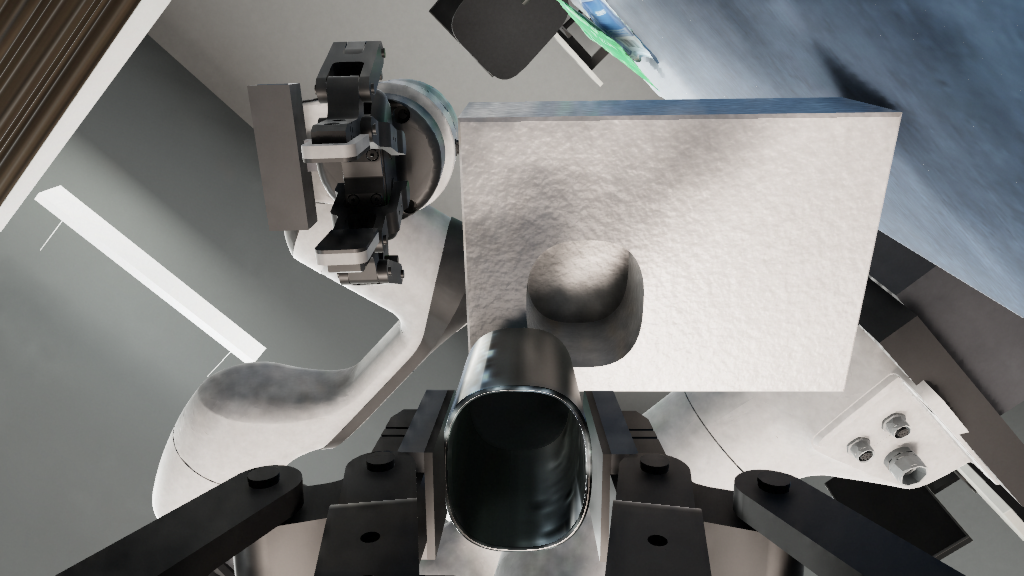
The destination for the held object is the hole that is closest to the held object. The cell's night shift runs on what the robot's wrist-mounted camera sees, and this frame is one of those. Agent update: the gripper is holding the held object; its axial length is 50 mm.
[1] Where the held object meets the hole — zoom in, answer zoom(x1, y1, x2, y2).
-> zoom(320, 136, 760, 576)
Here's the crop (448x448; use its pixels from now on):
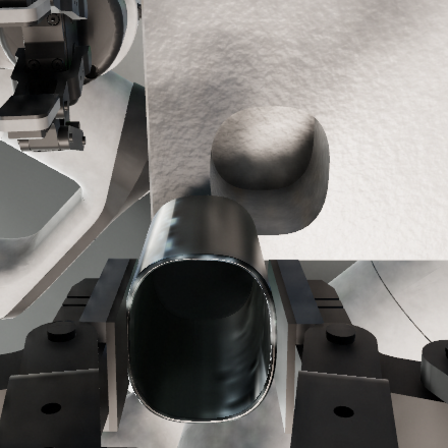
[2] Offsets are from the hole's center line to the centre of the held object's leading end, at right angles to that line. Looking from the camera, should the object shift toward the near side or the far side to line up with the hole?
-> Near side
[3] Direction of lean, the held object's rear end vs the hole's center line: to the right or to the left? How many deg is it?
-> 1° right
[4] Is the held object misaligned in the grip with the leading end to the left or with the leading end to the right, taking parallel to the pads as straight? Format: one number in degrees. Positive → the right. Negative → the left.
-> 0
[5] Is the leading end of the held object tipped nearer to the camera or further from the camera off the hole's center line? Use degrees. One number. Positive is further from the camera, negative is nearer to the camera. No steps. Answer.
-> 11
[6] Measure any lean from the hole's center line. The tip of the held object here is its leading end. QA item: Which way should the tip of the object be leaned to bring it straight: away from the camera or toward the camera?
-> The tip should be leaned 11° toward the camera.
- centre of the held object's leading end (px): (202, 258)
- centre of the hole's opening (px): (269, 173)
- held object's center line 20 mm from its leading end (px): (202, 286)
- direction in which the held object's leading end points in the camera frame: [0.02, -0.19, 0.98]
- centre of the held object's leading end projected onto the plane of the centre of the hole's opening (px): (203, 247)
